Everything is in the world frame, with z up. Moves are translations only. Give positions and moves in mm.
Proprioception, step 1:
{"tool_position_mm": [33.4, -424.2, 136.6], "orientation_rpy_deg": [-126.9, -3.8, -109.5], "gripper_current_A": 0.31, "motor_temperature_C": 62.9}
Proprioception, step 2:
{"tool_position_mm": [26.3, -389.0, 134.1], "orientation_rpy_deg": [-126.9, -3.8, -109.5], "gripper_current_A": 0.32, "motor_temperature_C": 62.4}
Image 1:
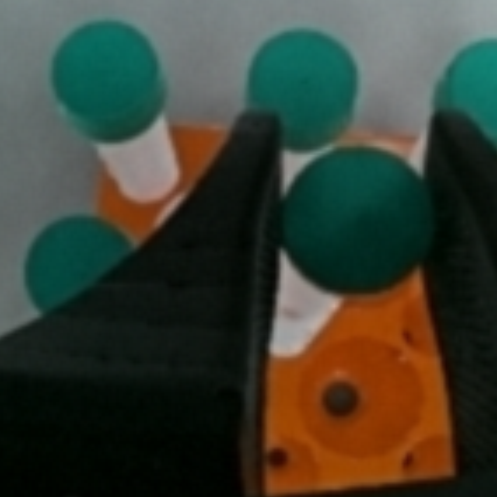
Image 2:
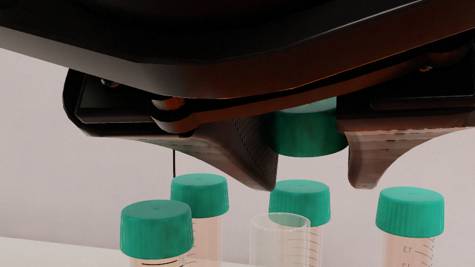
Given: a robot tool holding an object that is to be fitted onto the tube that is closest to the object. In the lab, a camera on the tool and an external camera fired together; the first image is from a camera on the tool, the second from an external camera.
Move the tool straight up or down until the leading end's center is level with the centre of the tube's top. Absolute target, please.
[26.3, -389.0, 112.9]
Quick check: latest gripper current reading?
0.32 A
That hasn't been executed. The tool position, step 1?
[33.4, -424.2, 136.6]
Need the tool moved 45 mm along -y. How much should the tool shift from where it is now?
[0.0, -45.0, 0.0]
